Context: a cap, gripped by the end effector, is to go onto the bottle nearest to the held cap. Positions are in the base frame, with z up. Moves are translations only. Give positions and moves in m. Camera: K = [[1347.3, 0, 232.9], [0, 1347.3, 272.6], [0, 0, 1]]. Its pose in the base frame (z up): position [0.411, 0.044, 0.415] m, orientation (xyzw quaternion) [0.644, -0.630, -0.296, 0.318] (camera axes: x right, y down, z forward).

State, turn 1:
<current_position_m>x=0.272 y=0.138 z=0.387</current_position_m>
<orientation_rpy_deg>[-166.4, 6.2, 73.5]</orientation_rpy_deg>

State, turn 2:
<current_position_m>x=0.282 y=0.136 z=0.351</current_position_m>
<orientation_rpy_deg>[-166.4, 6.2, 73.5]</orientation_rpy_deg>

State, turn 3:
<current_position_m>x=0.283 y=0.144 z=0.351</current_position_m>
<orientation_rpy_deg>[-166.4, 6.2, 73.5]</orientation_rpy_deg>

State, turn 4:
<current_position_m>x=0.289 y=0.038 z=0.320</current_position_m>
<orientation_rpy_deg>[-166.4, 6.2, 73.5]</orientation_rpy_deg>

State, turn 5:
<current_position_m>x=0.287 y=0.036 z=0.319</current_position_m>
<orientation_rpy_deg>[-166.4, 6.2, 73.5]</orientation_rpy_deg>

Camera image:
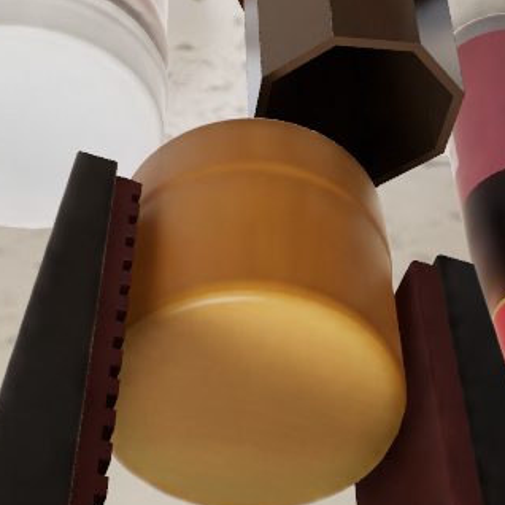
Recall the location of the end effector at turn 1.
x=0.272 y=0.138 z=0.387
